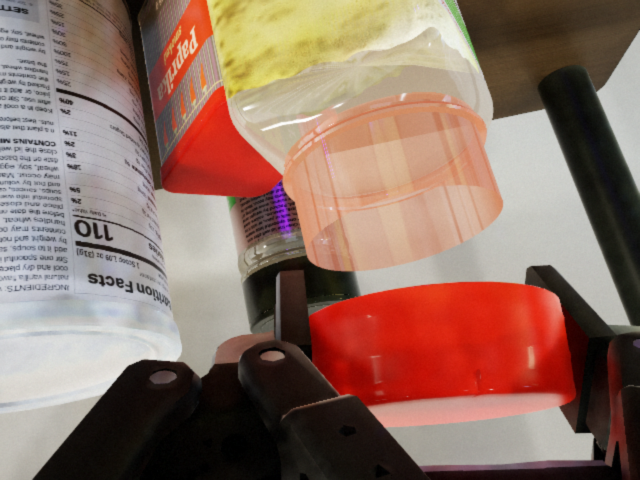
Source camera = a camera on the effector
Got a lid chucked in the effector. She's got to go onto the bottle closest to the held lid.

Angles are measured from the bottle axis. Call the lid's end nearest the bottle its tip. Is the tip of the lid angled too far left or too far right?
Too far right

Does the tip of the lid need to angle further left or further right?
Further left

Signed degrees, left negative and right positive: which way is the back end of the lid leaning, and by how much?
-9°

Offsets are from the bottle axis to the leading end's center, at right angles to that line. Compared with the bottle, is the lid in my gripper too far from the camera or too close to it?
It's too close to the camera.

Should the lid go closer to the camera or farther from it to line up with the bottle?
Farther

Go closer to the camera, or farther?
Farther.
